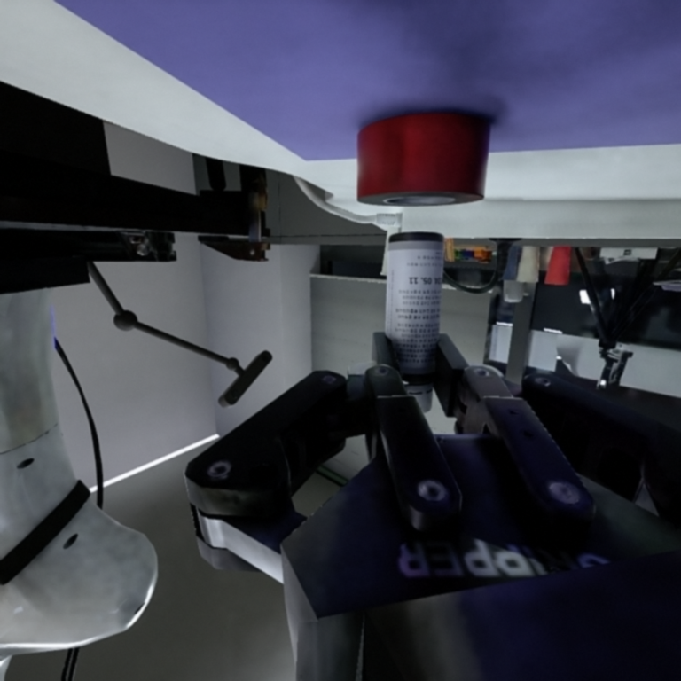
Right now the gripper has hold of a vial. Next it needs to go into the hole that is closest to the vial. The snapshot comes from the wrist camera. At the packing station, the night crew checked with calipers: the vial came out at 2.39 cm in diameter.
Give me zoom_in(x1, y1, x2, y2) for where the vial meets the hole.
zoom_in(210, 130, 510, 430)
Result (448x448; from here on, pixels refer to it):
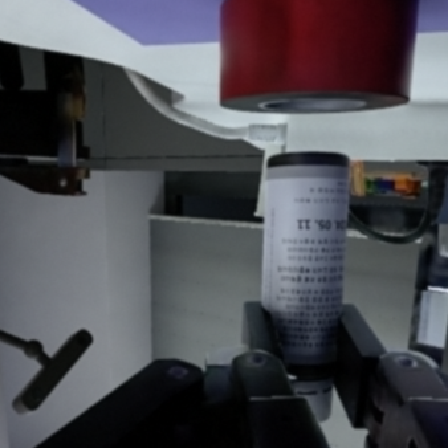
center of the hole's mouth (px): (311, 105)
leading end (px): (308, 155)
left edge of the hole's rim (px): (263, 106)
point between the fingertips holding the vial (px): (296, 332)
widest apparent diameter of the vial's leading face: 83 px
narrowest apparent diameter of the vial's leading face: 9 px
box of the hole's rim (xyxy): [263, 99, 361, 110]
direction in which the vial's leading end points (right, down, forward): [0.01, -0.98, -0.18]
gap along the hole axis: 14 mm
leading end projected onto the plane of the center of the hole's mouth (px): (311, 105)
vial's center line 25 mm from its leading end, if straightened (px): (303, 242)

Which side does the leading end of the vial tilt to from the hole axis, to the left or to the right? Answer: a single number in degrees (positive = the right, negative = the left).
-0.7

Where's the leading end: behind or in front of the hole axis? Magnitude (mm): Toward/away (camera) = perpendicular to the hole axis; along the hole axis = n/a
Hard to tell from this view: somewhere between 4 mm in front and 11 mm behind. I'd look again from closer, or from another side.

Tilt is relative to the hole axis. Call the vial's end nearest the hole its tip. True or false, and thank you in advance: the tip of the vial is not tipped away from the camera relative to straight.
False
